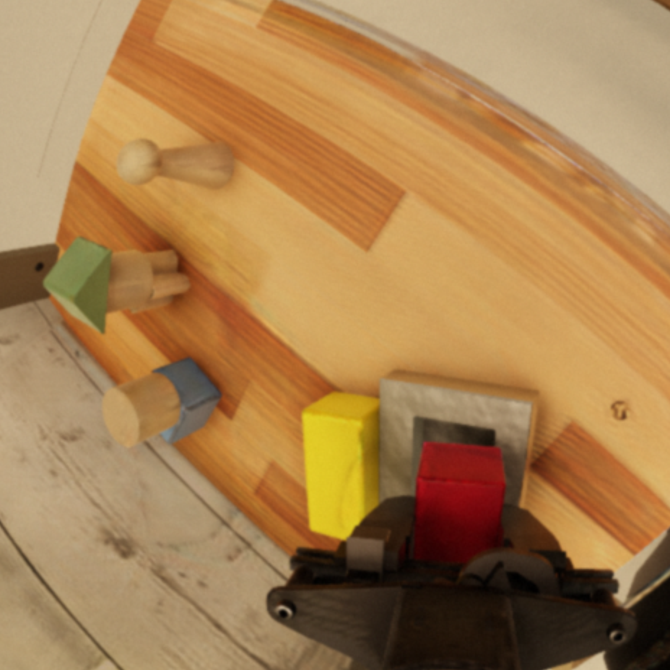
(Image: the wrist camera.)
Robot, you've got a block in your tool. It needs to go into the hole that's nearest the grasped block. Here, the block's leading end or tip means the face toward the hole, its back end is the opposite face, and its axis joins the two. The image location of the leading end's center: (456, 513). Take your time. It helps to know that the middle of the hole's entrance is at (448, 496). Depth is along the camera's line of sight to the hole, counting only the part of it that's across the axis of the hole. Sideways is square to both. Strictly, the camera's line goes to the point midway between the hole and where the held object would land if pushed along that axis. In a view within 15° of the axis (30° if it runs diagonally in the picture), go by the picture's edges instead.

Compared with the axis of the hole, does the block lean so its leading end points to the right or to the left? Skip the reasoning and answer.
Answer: left
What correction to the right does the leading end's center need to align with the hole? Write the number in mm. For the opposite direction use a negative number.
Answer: -6.4
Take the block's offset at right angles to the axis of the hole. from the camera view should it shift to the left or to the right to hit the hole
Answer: to the left
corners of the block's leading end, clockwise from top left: (423, 440), (501, 446), (484, 576), (416, 571)
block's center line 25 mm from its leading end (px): (454, 549)
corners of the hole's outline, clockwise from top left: (413, 415), (496, 429), (480, 568), (408, 550)
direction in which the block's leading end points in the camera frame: [0.08, -0.37, 0.93]
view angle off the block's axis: 31°
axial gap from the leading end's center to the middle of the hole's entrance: 9.5 mm
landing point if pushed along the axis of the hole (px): (463, 502)
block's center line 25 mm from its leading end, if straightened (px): (435, 547)
